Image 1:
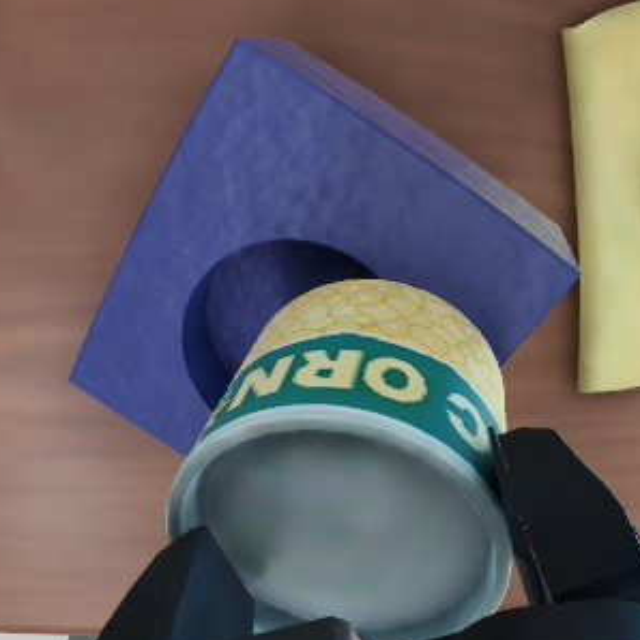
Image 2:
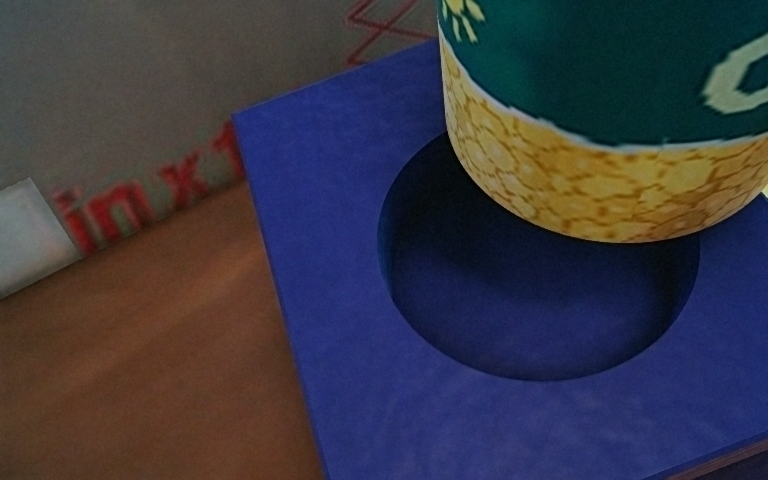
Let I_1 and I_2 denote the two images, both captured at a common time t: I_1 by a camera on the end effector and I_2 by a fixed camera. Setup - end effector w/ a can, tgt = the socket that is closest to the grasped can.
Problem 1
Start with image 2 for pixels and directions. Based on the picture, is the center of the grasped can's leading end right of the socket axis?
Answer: yes
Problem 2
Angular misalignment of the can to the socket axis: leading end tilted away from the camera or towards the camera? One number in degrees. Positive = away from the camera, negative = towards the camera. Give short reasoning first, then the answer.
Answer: If it were straight, the can would be seen about 42° from end-on
It's seen about 42° from end-on
Its tail end leans 42 - 42 = 0°
Answer: 0
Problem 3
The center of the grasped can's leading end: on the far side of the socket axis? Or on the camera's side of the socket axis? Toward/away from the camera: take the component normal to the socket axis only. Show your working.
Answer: Image 2: leading end at [606, 104], socket at [529, 228]
Image 1: leading end at [373, 398], socket at [294, 355]
Let g be the gap along the axis, d the offset away from image 2's camera, and s the offset to the right in image 2
s ≈ 11.4 mm
In image 2 it looks 25.9 mm out along the axis: 0.51 g + 0.86 d - 0.07 s = 25.9
In image 1 it looks 0.3 mm out along the axis: 0.5 g - 0.66 d + 0.56 s = 0.3
Solving: g = 16.2 mm, d = 21.5 mm
Answer: far side
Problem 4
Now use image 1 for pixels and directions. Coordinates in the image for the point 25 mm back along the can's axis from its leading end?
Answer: [359, 457]
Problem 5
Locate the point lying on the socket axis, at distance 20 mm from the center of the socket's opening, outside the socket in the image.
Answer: [276, 390]
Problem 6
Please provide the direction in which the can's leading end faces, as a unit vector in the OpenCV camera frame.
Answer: [0.16, -0.54, 0.83]
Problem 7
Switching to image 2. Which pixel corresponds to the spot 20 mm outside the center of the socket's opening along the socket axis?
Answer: [533, 173]
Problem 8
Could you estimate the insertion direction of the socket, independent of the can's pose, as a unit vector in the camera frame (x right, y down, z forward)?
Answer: [0.17, 0.49, 0.85]
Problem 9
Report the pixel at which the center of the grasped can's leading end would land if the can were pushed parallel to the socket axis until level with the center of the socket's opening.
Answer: [595, 154]
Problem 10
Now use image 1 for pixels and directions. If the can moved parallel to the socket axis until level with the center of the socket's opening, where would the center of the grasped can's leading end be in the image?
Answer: [381, 368]
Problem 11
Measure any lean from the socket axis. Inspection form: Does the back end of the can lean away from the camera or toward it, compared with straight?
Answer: The back end leans 2° away from the camera.
